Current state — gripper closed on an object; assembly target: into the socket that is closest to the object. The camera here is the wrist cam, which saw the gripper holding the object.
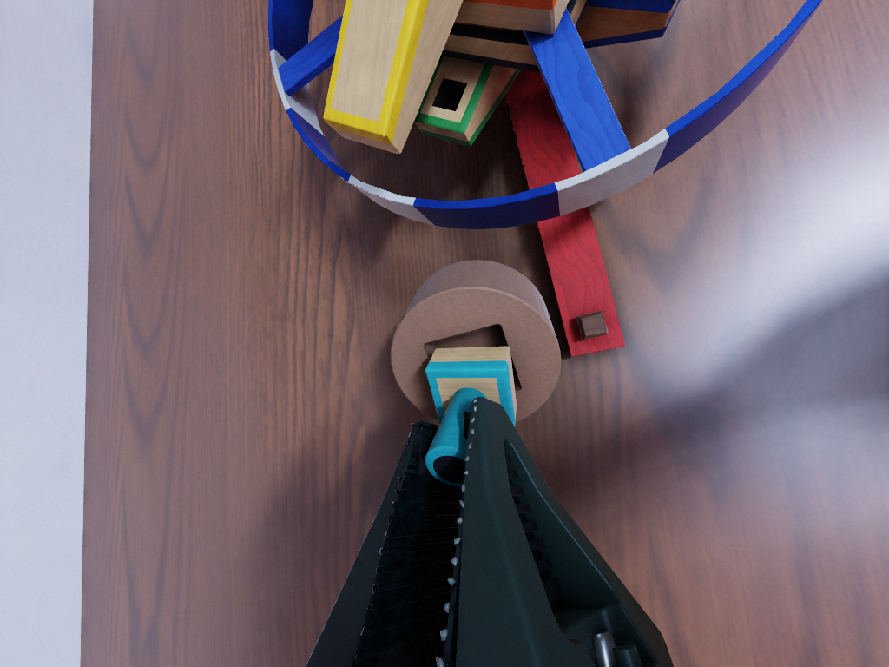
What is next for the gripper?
Tilt the object's rear end 6° right and 4° to the near side, pivoting on its leading end. Twist it 10° counterclockwise, as seen from its rear end. Move the object 1.9 mm left. Then slide it straight in.

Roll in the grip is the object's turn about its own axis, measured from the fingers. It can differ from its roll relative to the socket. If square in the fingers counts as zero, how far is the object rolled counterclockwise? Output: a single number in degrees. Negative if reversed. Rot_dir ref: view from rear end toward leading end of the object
-27

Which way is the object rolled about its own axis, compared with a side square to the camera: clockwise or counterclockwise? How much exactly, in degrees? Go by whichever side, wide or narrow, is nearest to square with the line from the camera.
20° counterclockwise
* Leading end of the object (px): (476, 376)
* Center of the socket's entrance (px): (472, 367)
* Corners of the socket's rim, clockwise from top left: (421, 344), (500, 322), (522, 389), (449, 405)
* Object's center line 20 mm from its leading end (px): (468, 409)
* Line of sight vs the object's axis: 40°
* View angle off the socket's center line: 34°
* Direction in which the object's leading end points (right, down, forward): [0.24, -0.52, 0.82]
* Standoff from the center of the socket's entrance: 5.4 mm
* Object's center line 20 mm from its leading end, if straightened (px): (474, 407)
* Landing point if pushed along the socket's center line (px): (477, 369)
